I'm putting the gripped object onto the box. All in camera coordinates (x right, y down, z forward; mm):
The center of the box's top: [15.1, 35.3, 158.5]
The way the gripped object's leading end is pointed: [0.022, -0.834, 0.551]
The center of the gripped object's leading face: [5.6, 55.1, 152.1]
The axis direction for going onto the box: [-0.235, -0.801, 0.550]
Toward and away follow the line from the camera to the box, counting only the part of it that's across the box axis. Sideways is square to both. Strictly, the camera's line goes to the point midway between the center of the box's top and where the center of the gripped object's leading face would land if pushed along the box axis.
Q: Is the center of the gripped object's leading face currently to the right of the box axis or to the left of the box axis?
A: Left
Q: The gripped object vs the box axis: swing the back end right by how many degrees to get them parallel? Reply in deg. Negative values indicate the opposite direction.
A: 14.8
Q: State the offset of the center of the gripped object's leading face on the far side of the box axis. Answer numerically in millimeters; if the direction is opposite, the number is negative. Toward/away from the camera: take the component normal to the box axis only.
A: 4
